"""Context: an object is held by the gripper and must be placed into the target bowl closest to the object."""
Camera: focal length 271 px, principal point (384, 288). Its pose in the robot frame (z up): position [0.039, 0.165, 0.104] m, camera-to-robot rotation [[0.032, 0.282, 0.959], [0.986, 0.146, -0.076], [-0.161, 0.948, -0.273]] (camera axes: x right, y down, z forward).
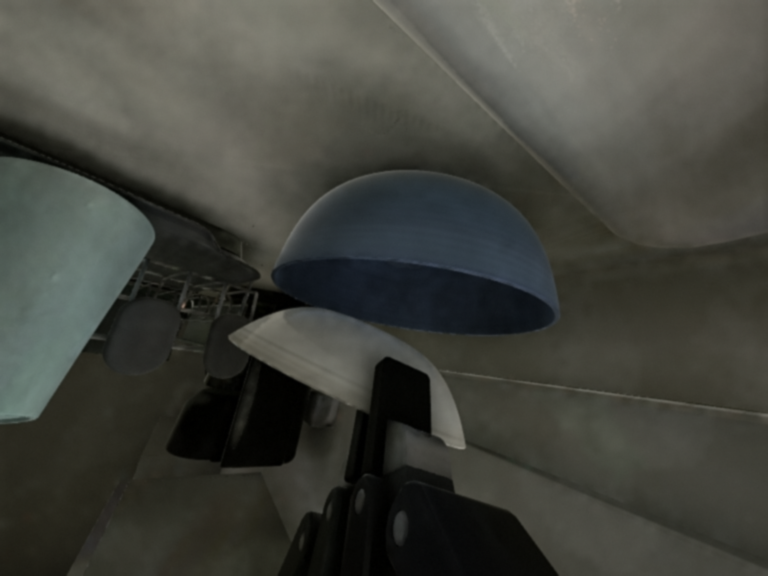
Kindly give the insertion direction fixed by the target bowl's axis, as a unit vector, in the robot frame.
[0.00, 0.00, -1.00]
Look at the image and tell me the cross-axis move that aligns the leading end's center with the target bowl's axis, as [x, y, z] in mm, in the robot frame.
[7.3, 19.3, 0.0]
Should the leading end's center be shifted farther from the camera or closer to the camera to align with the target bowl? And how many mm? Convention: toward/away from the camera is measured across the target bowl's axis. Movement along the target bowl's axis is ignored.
Unclear from this view: probably between 5.0 mm farther and 18.0 mm farther. I'd look again from closer, or from another side.
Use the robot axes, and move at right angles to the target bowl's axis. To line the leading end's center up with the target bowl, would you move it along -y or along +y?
+y
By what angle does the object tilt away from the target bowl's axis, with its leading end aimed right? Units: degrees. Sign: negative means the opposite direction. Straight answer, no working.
14.4
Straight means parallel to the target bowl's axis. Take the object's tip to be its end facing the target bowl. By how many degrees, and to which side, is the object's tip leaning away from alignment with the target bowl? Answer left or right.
14.4 degrees, right
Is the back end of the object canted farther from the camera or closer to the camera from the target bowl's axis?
Closer
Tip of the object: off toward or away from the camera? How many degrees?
Away, 3.2°
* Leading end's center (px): (371, 334)
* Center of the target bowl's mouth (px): (406, 310)
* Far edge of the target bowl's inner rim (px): (398, 327)
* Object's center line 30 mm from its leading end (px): (349, 381)
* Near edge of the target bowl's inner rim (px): (425, 265)
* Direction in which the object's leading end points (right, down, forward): [0.40, -0.86, 0.31]
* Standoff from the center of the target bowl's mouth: 19.7 mm
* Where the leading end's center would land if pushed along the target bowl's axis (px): (376, 303)
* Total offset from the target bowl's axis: 20.7 mm
